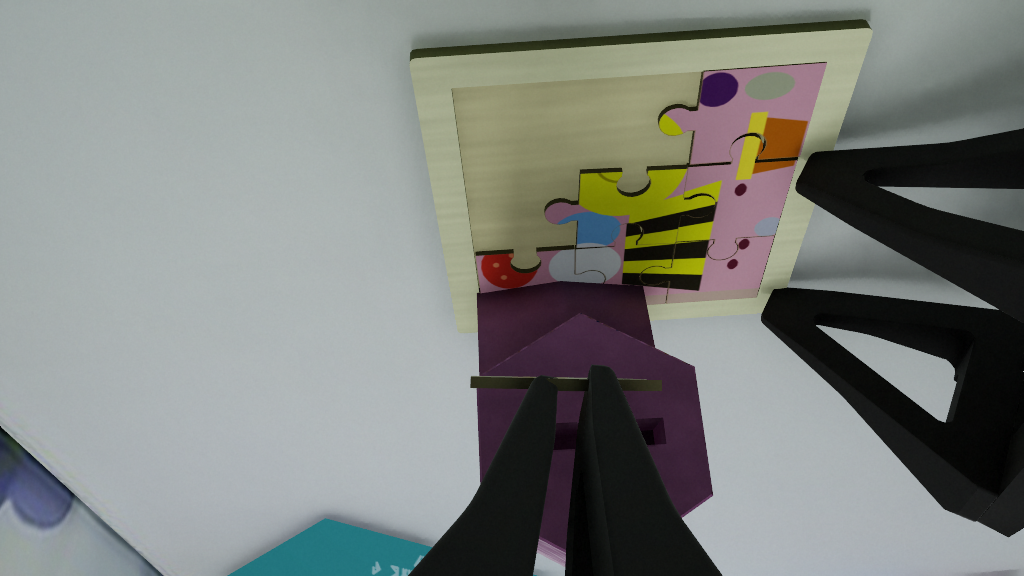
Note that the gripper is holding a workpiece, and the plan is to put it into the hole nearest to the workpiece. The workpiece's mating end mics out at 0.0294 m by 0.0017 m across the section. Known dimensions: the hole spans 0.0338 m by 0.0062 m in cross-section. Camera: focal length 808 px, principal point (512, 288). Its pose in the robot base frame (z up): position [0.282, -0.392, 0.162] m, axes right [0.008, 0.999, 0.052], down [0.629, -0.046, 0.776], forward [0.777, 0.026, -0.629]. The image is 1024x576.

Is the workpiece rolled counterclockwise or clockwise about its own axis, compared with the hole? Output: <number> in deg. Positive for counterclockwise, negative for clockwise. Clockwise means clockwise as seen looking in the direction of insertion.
-4
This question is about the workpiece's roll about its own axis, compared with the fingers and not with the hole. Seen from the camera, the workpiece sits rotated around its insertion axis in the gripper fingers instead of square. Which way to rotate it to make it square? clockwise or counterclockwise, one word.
clockwise
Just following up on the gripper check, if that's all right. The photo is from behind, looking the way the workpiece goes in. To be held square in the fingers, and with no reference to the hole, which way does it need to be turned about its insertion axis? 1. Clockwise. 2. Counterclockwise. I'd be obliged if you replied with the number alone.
1
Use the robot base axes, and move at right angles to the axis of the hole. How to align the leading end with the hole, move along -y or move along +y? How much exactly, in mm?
11.8 mm +y
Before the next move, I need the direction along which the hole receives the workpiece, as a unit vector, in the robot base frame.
[0.96, 0.00, -0.29]
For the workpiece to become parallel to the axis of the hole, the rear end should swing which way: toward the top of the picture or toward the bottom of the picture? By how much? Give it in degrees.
16° up
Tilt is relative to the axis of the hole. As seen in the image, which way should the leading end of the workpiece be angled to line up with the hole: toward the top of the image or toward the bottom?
bottom
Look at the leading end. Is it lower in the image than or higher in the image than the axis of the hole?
higher
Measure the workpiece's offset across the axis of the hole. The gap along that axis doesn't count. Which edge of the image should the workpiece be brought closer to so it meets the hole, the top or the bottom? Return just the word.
bottom
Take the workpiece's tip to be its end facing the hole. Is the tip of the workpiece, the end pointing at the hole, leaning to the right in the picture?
No
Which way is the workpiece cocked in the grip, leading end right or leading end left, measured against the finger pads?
left
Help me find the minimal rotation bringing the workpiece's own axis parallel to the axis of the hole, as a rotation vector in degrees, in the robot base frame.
[0, -16, 1]
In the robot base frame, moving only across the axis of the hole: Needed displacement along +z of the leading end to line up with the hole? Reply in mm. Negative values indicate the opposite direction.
+5.4
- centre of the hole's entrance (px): (591, 434)
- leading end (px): (544, 381)
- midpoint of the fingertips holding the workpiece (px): (569, 398)
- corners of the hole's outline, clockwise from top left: (517, 425), (663, 417), (666, 444), (519, 451)
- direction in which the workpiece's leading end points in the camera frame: [-0.04, 0.10, 0.99]
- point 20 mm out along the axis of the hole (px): (601, 414)
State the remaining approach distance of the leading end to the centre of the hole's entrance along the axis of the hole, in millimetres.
Can't tell exactly from nearly end-on: probably 12 to 32 mm. A look from the side would settle it.
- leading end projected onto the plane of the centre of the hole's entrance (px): (539, 412)
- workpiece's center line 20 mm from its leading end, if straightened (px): (549, 351)
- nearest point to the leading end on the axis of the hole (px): (605, 406)
